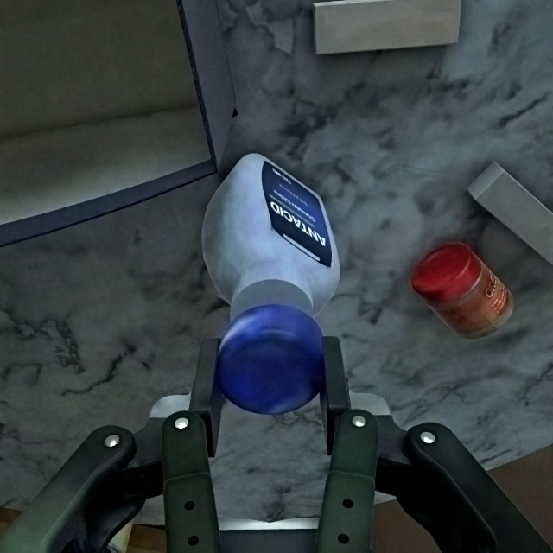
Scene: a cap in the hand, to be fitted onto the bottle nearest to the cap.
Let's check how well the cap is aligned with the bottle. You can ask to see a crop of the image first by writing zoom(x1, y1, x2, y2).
zoom(140, 180, 370, 410)
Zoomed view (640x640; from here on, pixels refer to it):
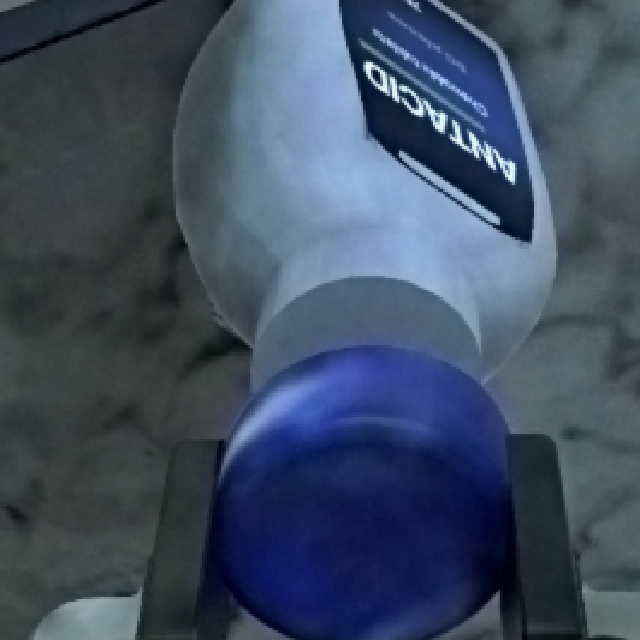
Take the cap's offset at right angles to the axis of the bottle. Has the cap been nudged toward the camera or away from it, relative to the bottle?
Toward it
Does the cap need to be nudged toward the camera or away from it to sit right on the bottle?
Away from it
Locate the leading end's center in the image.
(368, 464)
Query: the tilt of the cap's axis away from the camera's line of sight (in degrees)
38.8 degrees
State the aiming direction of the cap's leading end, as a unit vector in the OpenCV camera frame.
[-0.01, -0.52, 0.85]
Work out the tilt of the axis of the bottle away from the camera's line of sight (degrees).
34.9 degrees
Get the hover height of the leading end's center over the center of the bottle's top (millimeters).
33.3 mm
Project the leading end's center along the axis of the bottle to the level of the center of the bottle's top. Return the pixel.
(366, 327)
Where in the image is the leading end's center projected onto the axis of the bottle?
(369, 518)
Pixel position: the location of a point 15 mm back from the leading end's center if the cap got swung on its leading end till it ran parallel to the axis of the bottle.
(369, 540)
